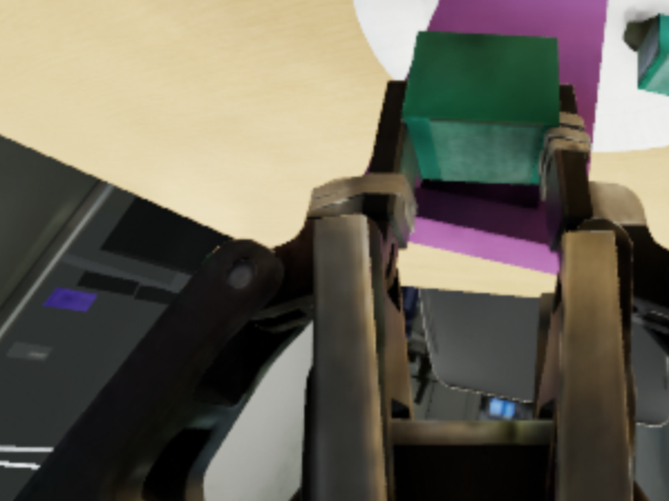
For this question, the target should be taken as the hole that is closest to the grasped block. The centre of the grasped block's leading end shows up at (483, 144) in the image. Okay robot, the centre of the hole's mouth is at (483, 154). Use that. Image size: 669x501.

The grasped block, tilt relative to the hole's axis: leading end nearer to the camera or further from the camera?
further
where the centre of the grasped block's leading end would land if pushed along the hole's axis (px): (483, 149)
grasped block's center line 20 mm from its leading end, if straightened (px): (482, 109)
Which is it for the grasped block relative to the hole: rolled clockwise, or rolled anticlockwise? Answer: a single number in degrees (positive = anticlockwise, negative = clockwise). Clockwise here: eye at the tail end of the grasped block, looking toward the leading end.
+10
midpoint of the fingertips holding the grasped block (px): (482, 102)
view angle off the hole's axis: 29°
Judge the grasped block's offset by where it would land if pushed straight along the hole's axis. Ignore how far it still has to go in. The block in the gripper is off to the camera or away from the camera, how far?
Away from the camera, 1.7 mm.
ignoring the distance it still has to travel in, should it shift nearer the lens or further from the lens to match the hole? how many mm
nearer the lens, 1.7 mm
